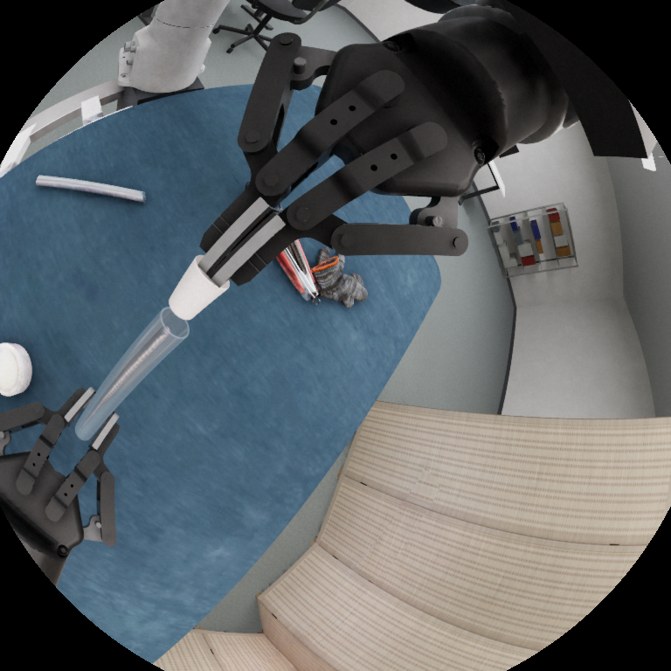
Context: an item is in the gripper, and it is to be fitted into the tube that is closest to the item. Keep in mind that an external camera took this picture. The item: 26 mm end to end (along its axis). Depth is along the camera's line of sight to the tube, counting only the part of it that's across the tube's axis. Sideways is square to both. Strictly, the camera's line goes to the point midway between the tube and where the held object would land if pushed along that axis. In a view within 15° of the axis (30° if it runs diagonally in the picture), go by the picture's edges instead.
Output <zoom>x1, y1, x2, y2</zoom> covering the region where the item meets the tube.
<zoom>90, 240, 230, 380</zoom>
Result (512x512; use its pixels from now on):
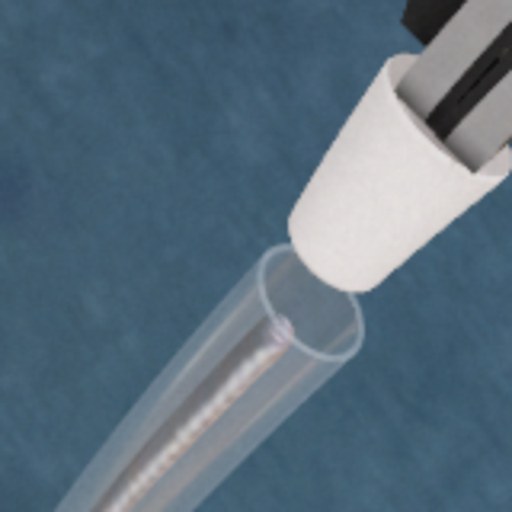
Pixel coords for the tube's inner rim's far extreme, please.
[337, 274]
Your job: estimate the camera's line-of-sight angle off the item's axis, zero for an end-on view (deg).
57
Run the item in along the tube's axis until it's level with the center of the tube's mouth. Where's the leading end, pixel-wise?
[264, 320]
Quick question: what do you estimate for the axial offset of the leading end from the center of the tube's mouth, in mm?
17.0
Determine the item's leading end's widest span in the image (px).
112
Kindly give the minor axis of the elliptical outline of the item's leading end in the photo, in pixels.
63
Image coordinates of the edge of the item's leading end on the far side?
[354, 229]
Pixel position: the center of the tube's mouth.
[313, 299]
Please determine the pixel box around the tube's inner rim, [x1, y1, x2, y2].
[265, 249, 359, 352]
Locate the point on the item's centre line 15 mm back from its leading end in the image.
[397, 173]
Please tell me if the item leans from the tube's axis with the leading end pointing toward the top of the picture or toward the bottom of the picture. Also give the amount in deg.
5 degrees down
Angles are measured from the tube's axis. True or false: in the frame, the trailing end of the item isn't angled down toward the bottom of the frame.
True
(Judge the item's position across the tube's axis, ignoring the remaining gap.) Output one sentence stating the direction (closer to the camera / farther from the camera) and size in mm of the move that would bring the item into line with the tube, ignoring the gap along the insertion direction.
Move it 12.1 mm farther from the camera.
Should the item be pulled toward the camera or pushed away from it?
pushed
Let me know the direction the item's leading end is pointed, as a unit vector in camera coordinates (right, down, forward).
[-0.78, 0.59, 0.20]
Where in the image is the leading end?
[332, 250]
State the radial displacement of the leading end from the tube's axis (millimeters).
12.6
